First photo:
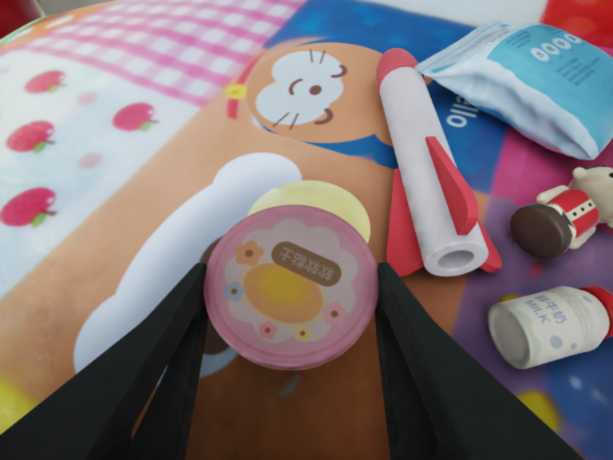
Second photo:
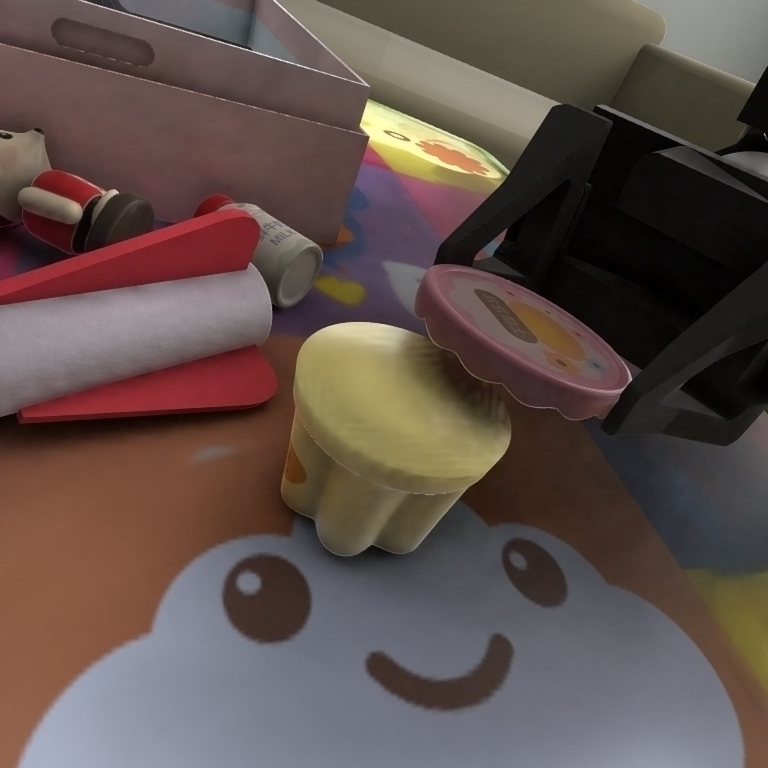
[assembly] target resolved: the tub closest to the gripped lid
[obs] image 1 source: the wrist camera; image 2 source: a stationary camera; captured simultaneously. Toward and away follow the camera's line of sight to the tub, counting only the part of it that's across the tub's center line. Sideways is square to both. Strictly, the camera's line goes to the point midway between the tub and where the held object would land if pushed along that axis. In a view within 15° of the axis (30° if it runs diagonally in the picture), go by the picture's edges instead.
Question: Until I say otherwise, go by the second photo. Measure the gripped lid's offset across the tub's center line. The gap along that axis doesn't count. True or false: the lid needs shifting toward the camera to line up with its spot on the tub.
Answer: True
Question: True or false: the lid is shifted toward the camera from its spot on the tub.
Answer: False
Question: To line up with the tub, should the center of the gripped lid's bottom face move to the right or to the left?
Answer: left
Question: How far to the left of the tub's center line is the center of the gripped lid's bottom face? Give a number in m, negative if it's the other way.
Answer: -0.0179
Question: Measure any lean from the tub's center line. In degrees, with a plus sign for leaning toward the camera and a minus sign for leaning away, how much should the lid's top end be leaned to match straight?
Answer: +6°
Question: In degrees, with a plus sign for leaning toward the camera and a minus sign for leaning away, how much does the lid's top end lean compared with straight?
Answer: -6°
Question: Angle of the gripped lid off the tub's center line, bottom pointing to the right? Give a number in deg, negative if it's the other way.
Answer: -2
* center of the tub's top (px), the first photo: (307, 225)
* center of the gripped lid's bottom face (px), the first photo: (292, 285)
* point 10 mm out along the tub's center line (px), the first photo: (306, 209)
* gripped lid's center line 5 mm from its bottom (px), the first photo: (291, 280)
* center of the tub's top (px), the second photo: (407, 388)
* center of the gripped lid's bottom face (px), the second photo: (512, 349)
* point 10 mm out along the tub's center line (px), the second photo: (423, 354)
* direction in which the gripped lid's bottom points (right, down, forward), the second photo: [-0.40, 0.78, 0.48]
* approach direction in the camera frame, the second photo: [-0.33, 0.75, 0.57]
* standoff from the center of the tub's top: 0.0074 m
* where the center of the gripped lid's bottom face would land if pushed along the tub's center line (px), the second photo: (500, 371)
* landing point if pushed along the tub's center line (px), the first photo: (293, 295)
